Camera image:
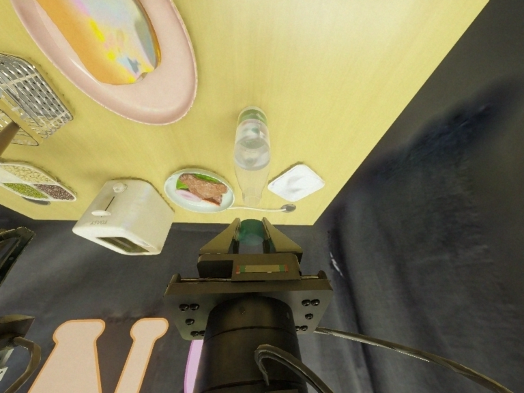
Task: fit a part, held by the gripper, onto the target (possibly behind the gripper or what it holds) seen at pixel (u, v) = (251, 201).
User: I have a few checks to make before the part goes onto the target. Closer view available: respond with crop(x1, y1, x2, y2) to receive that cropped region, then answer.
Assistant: crop(200, 160, 300, 260)
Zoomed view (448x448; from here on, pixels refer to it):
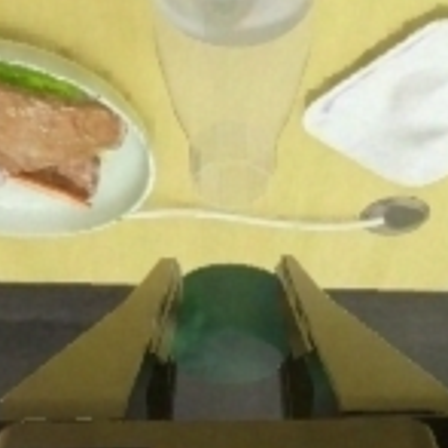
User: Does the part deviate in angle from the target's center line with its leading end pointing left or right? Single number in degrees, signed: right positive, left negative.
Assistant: 0.8
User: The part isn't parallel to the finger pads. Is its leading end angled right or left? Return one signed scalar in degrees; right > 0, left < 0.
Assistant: 0.9
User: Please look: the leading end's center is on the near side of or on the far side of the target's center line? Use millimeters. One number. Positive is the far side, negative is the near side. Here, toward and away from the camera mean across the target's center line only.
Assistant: 5.4
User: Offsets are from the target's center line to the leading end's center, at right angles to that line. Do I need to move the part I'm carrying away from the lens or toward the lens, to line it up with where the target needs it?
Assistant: I need to move it toward the lens.
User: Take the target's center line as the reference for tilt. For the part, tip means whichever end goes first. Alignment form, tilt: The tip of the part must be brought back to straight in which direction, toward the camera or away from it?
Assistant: The tip must be brought back 4.3° toward the camera.
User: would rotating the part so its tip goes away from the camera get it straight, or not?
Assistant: no
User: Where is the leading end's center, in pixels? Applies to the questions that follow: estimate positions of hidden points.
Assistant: x=230, y=295
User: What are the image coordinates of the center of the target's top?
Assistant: x=232, y=185
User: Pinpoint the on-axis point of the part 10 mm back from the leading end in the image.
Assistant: x=229, y=329
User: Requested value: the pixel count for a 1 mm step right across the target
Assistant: 3.4
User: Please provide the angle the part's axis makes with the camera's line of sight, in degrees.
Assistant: 59.4
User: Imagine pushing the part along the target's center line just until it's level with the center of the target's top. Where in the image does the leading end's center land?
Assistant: x=231, y=195
